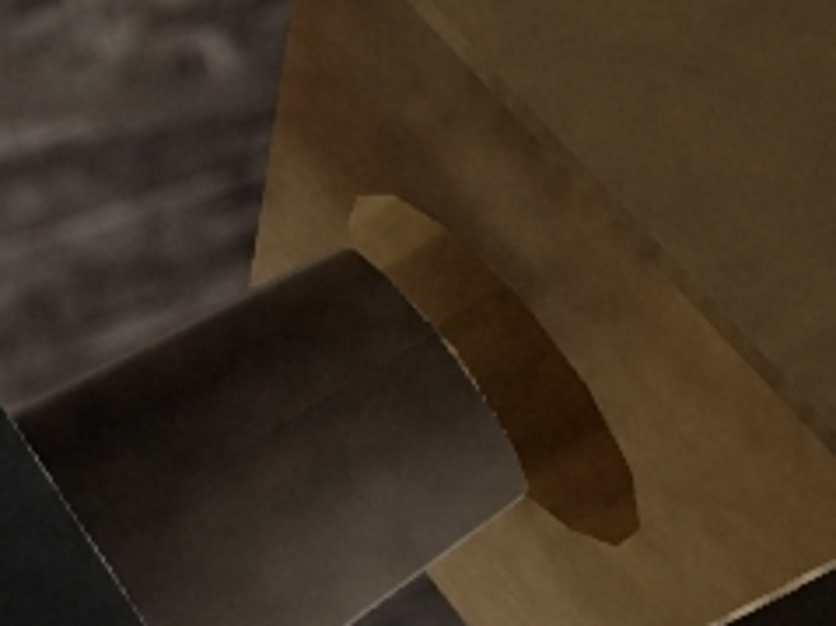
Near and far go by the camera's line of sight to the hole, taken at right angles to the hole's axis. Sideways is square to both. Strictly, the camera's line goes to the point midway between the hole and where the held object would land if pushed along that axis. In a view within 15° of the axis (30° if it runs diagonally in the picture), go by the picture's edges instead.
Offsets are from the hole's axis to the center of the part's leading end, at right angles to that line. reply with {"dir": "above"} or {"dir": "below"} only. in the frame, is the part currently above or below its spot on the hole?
{"dir": "above"}

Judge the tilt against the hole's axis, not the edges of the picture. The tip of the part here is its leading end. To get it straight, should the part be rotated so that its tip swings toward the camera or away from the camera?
Away from the camera

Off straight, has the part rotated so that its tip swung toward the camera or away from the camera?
Toward the camera

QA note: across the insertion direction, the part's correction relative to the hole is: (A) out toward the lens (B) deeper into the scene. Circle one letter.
B
